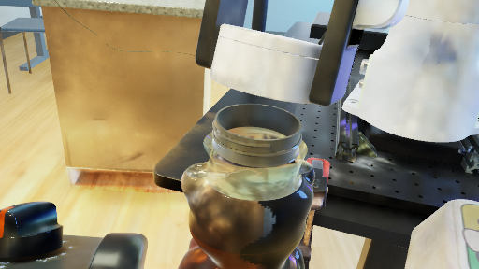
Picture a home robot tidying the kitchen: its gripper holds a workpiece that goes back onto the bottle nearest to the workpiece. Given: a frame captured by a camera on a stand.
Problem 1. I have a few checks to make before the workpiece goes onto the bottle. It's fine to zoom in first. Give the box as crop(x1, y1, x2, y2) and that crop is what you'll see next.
crop(150, 20, 350, 220)
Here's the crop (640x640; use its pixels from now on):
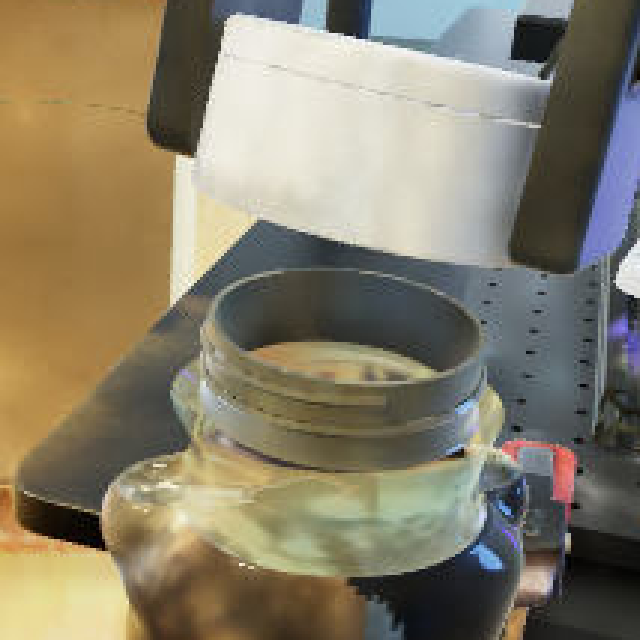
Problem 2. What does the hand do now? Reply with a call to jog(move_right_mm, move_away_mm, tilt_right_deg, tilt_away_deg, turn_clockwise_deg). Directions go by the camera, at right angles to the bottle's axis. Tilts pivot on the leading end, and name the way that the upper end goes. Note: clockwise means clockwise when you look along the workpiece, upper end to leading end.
jog(-0.8, -1.4, -7, -11, 0)
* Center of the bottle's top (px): (347, 320)
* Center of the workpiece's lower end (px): (365, 216)
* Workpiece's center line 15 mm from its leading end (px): (396, 86)
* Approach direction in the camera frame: [-0.08, 0.89, 0.45]
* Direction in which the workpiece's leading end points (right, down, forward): [-0.21, 0.94, 0.28]
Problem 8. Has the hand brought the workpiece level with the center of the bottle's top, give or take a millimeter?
No
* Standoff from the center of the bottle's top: 12.7 mm
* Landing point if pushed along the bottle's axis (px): (354, 316)
